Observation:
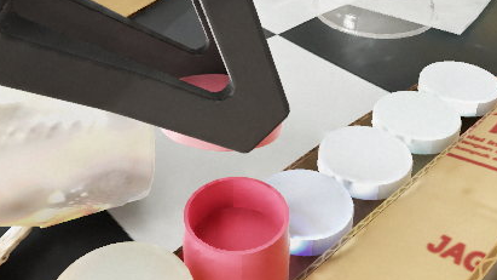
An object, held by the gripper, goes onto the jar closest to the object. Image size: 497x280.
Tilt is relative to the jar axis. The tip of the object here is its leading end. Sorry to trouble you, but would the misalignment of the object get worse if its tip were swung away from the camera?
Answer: No

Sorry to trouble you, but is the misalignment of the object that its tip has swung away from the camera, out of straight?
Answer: No

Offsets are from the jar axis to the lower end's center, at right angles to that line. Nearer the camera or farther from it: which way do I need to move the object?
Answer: Nearer the camera.

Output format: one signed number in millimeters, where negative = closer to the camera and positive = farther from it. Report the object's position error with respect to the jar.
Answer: 16.1

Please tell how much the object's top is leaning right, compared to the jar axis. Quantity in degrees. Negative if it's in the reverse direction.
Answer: +4

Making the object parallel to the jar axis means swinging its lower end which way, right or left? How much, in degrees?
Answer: 4° right
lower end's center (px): (220, 126)
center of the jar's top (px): (236, 212)
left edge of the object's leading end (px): (159, 122)
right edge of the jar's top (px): (289, 211)
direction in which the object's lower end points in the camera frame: [-0.07, 0.98, 0.21]
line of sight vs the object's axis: 68°
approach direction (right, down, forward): [-0.01, 0.89, 0.45]
